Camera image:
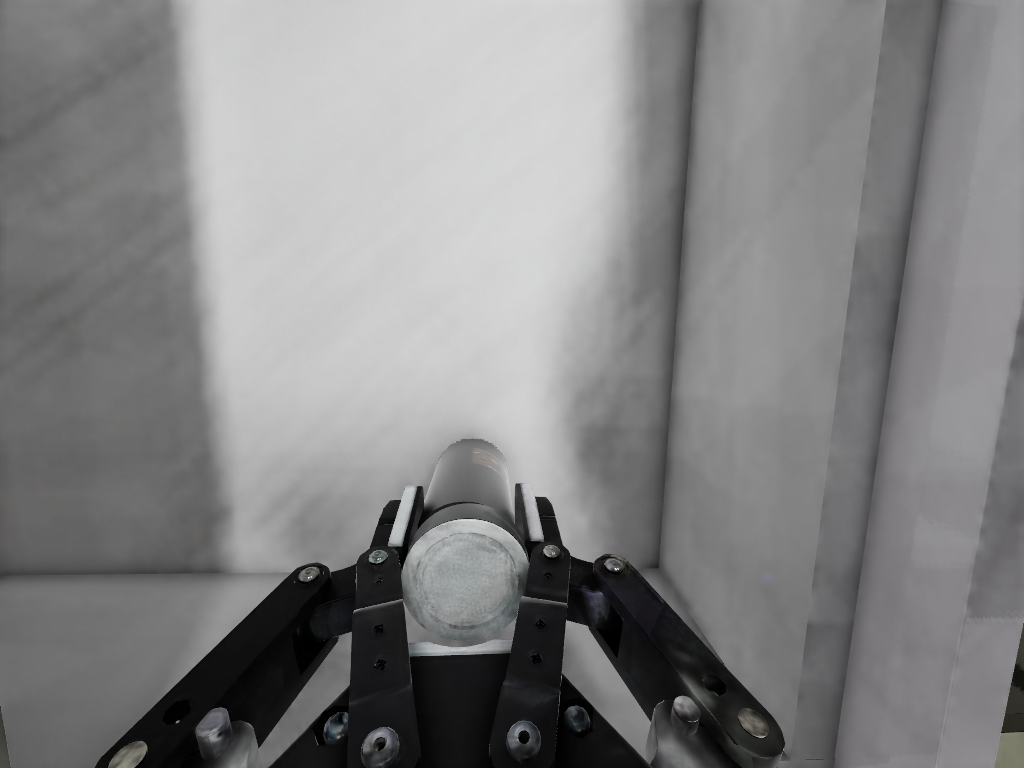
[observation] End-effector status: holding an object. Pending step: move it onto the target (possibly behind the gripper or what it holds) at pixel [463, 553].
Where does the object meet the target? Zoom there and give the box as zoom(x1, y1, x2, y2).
zoom(330, 400, 590, 660)
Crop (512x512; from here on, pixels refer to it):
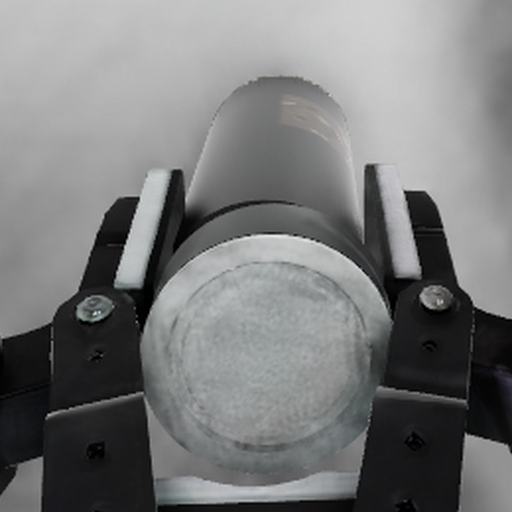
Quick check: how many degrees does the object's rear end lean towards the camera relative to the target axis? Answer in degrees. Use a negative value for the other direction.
1.3
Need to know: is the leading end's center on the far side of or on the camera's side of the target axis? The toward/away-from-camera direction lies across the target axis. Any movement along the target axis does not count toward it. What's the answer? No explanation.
Camera's side
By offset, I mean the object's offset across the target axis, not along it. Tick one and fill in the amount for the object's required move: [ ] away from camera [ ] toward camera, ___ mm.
Away from camera, 4.8 mm
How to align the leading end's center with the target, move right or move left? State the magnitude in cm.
0.19 cm left
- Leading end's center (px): [271, 315]
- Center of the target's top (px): [263, 301]
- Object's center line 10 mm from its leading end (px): [268, 347]
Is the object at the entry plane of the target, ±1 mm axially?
No
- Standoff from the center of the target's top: 1.27 cm
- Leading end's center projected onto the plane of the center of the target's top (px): [275, 278]
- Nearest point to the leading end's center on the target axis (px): [258, 340]
